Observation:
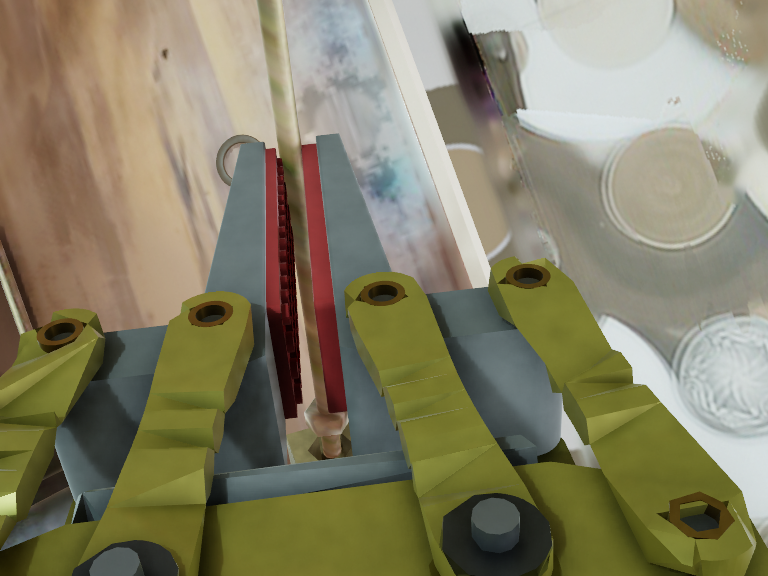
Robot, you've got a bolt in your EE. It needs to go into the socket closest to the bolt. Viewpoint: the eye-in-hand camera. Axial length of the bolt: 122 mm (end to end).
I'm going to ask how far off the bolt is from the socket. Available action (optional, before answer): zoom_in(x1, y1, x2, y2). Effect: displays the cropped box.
zoom_in(250, 340, 470, 560)
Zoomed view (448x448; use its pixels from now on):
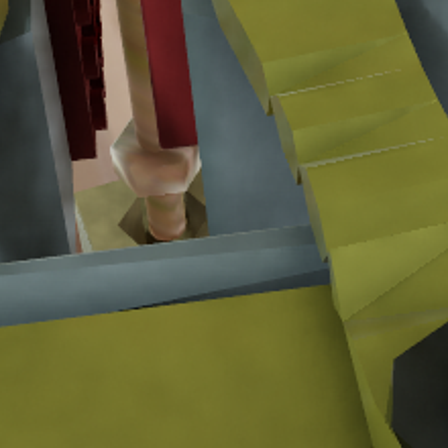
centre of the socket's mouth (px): [164, 218]
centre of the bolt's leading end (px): [168, 227]
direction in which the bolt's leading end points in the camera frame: [0.06, 0.80, 0.60]
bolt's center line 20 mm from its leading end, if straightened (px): [146, 95]
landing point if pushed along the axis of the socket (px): [169, 236]
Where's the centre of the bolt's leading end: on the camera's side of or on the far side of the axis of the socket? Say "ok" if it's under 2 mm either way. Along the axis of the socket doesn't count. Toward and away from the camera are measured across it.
camera's side
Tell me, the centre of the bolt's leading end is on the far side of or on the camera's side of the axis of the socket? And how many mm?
3.4 mm to the camera's side
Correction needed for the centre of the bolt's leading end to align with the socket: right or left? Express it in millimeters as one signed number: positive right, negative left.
-0.3
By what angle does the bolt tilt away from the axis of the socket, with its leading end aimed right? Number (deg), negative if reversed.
-1
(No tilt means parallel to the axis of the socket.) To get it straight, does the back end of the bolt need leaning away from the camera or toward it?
Away from the camera
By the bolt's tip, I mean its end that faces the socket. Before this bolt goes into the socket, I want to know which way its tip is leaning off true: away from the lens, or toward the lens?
Away from the lens
